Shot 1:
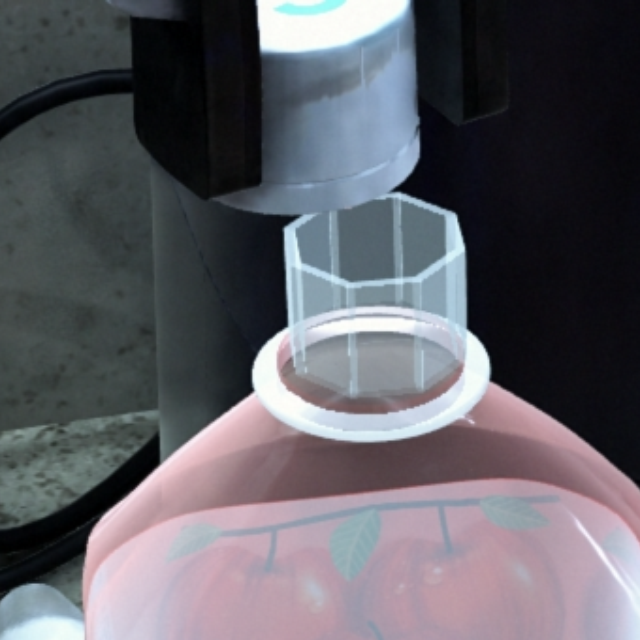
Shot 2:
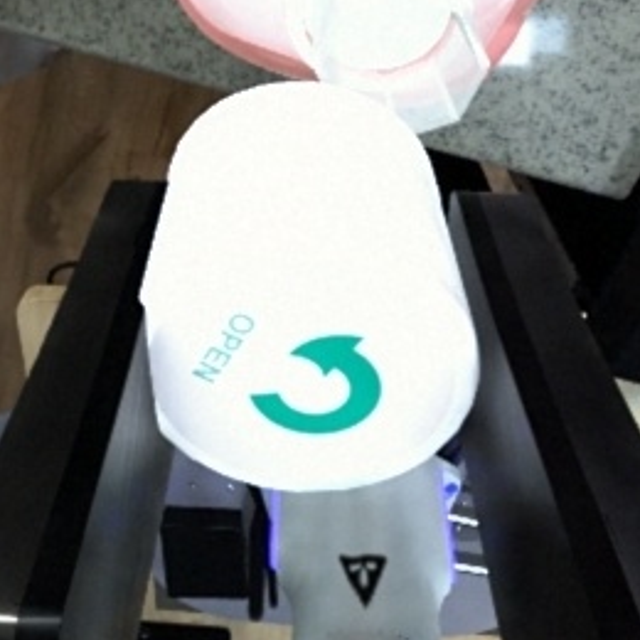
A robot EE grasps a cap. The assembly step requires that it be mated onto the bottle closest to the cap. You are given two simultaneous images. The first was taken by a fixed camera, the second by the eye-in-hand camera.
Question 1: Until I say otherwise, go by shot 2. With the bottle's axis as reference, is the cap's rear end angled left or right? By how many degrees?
0°
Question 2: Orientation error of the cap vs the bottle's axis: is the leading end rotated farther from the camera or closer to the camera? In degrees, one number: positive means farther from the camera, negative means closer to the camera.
0
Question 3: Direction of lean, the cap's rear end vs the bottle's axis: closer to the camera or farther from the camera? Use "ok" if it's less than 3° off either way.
ok
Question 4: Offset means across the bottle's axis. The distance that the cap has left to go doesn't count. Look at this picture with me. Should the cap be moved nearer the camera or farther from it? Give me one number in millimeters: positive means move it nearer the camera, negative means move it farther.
+4.7 mm
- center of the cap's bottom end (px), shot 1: (299, 155)
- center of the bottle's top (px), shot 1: (374, 239)
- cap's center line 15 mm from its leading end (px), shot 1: (295, 52)
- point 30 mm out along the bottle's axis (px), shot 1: (368, 41)
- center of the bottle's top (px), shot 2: (401, 65)
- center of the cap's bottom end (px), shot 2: (300, 194)
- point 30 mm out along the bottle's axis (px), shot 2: (442, 207)
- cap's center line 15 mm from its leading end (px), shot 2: (298, 300)
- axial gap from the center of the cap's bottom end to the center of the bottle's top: 20.4 mm
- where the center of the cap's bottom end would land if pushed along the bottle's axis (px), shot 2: (302, 103)
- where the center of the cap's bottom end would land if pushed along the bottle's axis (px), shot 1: (305, 290)
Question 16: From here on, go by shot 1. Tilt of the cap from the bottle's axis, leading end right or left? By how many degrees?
0°
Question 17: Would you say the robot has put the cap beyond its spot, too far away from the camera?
No
